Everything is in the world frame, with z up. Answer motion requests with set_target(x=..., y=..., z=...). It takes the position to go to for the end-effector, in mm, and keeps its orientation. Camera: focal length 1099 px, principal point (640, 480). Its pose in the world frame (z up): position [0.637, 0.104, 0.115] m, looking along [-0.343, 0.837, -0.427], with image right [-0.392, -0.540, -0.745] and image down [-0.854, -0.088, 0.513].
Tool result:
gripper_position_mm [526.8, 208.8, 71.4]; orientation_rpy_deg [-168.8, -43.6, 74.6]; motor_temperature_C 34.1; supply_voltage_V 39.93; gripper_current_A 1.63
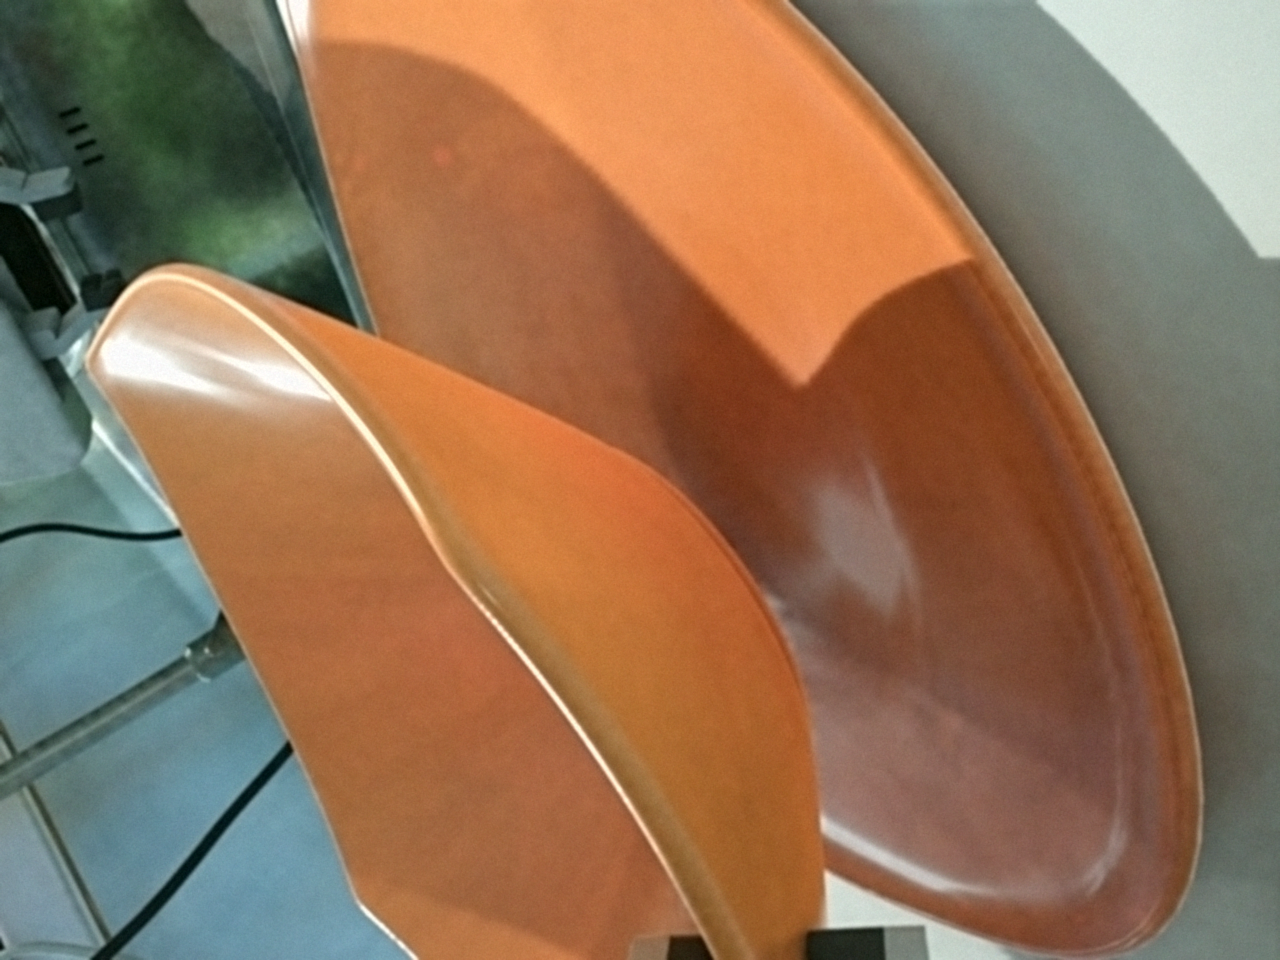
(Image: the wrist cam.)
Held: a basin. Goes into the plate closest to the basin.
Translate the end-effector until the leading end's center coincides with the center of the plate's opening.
set_target(x=552.9, y=225.7, z=54.6)
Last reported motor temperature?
34.1 C
